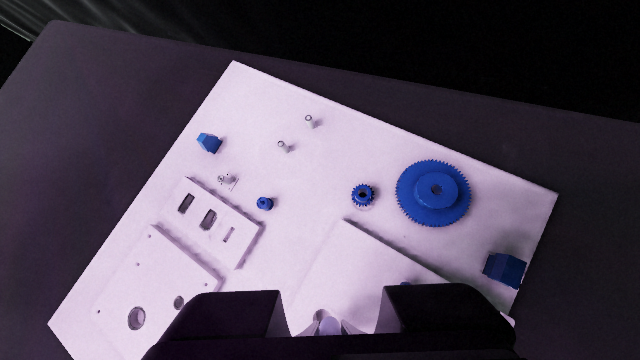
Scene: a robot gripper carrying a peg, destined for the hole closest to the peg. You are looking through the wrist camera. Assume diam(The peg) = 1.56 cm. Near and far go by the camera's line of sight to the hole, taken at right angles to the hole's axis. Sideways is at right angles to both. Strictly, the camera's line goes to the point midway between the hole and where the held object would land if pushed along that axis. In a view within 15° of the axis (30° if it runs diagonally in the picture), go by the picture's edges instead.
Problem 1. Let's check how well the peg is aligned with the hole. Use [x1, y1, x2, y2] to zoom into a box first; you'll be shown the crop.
[280, 260, 380, 360]
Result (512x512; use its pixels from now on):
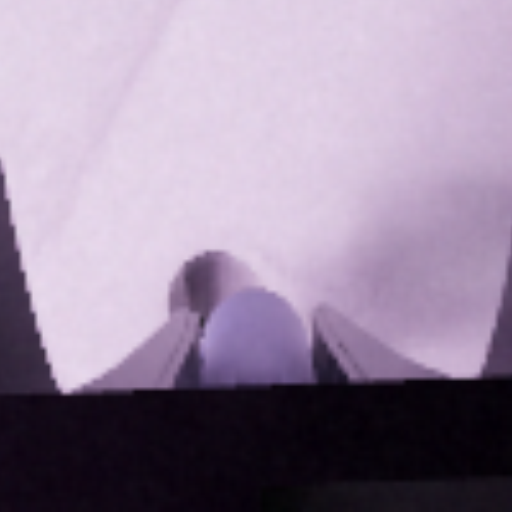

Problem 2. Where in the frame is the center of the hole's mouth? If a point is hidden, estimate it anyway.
(218, 308)

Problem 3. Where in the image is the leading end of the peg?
(255, 350)

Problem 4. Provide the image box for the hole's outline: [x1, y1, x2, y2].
[168, 251, 269, 367]

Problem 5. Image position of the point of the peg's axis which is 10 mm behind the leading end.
(256, 371)

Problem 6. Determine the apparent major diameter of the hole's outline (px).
117

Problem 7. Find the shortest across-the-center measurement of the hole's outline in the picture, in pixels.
99

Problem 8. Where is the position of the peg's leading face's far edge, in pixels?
(234, 411)

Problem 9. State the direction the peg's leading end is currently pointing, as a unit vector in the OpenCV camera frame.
[0.03, 0.38, 0.92]

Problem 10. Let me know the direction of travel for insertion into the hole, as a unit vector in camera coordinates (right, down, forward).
[0.18, 0.24, 0.95]

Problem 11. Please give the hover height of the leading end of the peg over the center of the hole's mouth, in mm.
24.2

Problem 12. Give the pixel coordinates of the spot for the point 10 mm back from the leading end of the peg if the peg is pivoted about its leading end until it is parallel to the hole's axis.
(245, 383)

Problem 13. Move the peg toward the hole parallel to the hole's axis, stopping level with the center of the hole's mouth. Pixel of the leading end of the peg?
(275, 287)

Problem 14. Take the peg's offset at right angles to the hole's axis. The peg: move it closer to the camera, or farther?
Farther

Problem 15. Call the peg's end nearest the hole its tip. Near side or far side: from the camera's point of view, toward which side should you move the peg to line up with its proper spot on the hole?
Far side

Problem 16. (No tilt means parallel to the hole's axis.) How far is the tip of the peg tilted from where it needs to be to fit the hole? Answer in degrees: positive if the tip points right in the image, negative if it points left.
-5°

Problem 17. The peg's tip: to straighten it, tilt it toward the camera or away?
Toward, by 11°.

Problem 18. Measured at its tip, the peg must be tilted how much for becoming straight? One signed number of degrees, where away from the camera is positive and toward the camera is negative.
-11°
